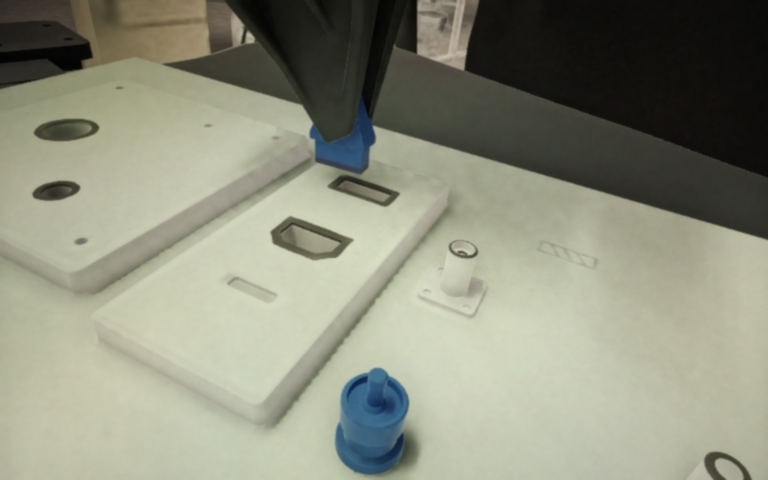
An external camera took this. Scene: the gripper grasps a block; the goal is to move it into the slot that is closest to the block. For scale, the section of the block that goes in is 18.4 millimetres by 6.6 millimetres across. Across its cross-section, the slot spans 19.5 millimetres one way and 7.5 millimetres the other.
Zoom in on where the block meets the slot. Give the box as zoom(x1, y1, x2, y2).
zoom(230, 110, 410, 290)
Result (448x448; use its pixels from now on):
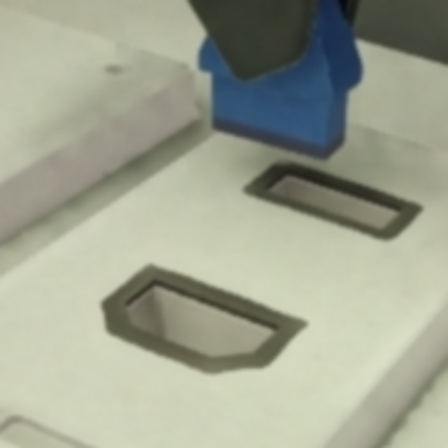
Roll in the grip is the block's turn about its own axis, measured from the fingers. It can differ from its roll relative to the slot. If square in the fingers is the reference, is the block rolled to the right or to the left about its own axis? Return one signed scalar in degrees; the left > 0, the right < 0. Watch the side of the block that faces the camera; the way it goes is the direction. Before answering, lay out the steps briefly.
Across its leading end, its midline runs from (222, 121) to (335, 152)
Square in the fingers, that would run from (227, 118) to (331, 155)
So it's rolled about 7° to the right
=> -7
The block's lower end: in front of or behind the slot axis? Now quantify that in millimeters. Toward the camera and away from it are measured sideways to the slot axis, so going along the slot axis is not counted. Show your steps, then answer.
Leading end at (278, 136), slot at (333, 198)
Gap along the axis ≈ 6.5 mm
Pushed straight in, it lands at (275, 175)
Its miss has a component of 18.1 px away from the viewer
Scale that way ≈ 3.3 px/mm
Offset = 18.1 / 3.3 = 5.5 mm
=> 5.5 mm behind
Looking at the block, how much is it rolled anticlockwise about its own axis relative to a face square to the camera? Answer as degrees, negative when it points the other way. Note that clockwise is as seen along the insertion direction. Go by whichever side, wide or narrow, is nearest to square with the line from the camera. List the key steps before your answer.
Across its leading end, its midline runs from (222, 121) to (335, 152)
Square to the camera, that would run from (214, 133) to (341, 139)
So it's rolled about 27° clockwise
=> -27
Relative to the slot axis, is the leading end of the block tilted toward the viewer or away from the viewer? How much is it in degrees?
0 degrees
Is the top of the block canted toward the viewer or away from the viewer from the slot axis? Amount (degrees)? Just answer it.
0 degrees
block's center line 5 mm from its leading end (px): (279, 104)
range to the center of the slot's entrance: 18.0 cm
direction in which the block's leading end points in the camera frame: [-0.08, 0.82, 0.57]
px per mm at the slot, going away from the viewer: 3.4
